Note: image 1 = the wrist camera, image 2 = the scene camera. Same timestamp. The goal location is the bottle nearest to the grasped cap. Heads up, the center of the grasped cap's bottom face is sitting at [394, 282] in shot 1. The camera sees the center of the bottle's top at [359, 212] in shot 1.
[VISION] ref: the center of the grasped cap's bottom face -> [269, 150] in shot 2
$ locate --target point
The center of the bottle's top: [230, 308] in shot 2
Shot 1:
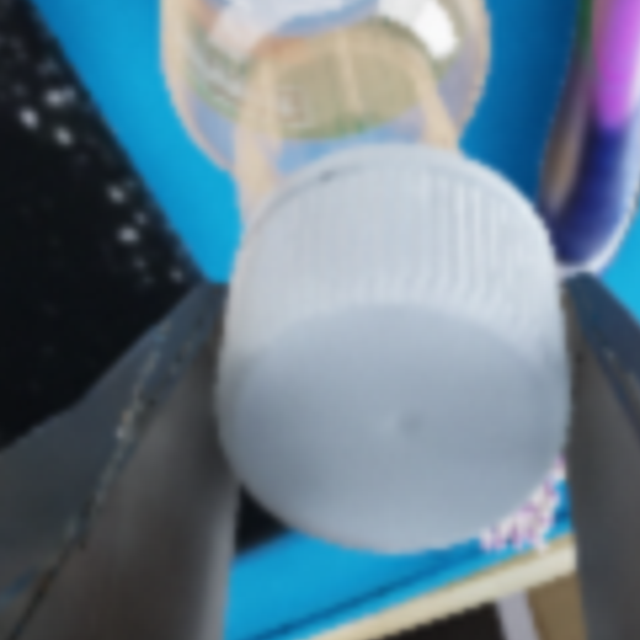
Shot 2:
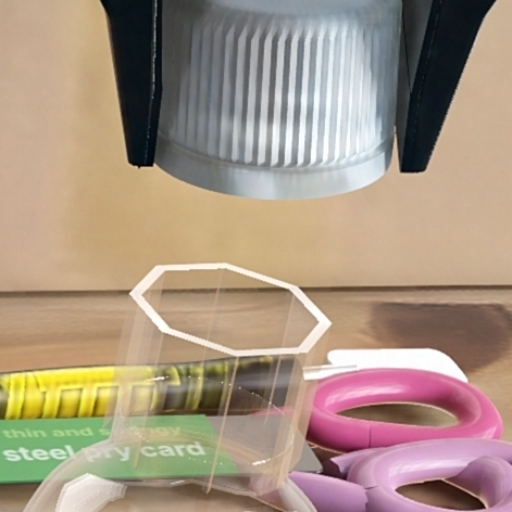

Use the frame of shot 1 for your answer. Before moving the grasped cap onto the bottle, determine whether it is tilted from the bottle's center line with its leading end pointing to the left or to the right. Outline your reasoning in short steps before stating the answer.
Leading end at [394, 282]
20 mm back along its center line: [392, 409]
If it were straight, that would be at [424, 411]
The difference has a component of 30.5 px to the left
At about 11.33 px/mm, that's 30.5 / 11.33 = 2.7 mm
Its back end leans asin(2.7 / 20) = 8° that way, so its leading end points to the right
Final answer: Right
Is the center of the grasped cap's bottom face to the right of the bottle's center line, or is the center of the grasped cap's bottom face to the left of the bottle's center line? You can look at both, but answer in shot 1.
Right
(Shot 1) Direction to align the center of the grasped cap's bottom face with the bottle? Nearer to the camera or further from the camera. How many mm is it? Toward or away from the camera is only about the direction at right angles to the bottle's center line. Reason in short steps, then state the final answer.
Shot 1: leading end at [394, 282], bottle at [359, 212]
Shot 2: leading end at [269, 150], bottle at [230, 308]
Let g be the gap along the axis, d the offset away from shot 1's camera, and s the offset to the right in shot 1
s ≈ 2.1 mm
In shot 1 it looks 7.5 mm out along the axis: 0.55 g + 0.83 d - 0.01 s = 7.5
In shot 2 it looks 21.0 mm out along the axis: 0.9 g - 0.42 d + 0.13 s = 21.0
Solving: g = 20.8 mm, d = -4.7 mm
Final answer: 4.7 mm further
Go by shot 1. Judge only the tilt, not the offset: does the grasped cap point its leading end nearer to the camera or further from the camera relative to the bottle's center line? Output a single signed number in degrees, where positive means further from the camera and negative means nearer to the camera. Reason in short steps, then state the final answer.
If it were straight, the grasped cap would be seen about 36° from end-on
It's seen about 34° from end-on
Its back end leans 36 - 34 = 2° nearer to the camera, so its leading end points further from the camera
Final answer: 2
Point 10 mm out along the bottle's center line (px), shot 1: [370, 262]
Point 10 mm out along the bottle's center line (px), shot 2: [245, 240]
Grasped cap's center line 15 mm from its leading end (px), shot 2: [275, 41]
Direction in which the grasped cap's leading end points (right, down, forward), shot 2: [-0.05, 0.89, 0.45]
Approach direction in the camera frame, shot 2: [-0.19, 0.87, 0.45]
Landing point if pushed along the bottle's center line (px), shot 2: [238, 292]
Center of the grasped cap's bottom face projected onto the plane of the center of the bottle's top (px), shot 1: [370, 173]
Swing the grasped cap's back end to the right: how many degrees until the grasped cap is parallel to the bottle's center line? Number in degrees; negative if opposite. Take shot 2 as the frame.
8
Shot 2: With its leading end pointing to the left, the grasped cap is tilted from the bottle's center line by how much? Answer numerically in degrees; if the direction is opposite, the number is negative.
-8
